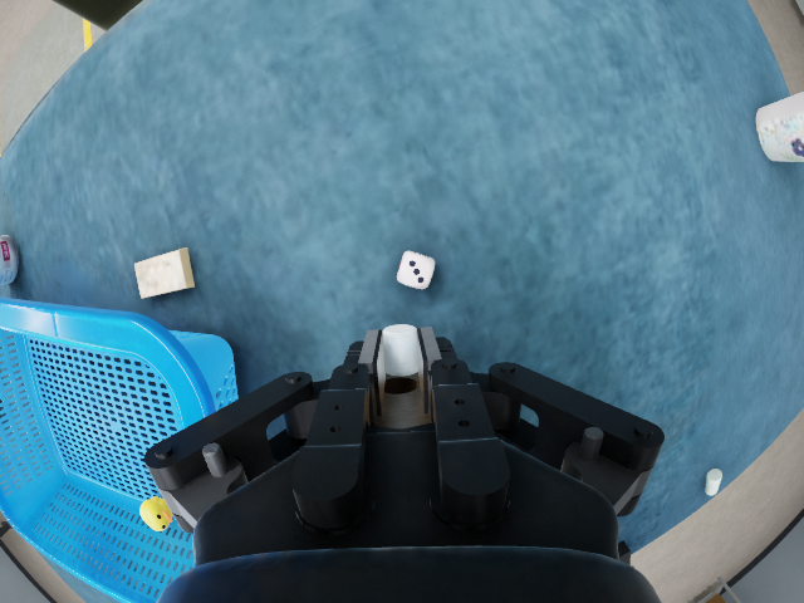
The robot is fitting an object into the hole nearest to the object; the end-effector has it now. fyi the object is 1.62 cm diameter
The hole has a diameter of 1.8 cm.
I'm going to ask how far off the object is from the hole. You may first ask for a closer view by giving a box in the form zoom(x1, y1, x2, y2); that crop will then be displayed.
zoom(340, 300, 470, 430)
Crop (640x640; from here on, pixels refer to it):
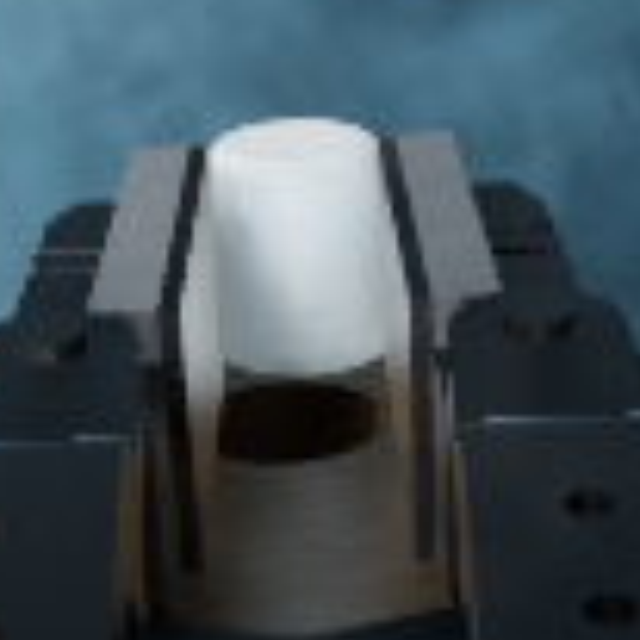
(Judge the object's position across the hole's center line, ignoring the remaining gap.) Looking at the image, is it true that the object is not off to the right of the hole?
No
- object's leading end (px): (303, 339)
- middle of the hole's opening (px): (286, 421)
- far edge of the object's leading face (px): (301, 306)
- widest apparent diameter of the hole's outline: 195 px
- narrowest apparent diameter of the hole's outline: 82 px
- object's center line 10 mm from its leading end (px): (298, 235)
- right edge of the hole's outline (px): (384, 415)
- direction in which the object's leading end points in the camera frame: [0.04, 0.98, 0.21]
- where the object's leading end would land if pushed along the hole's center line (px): (308, 429)
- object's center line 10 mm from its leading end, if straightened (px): (297, 234)
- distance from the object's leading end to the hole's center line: 2.9 mm
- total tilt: 1°
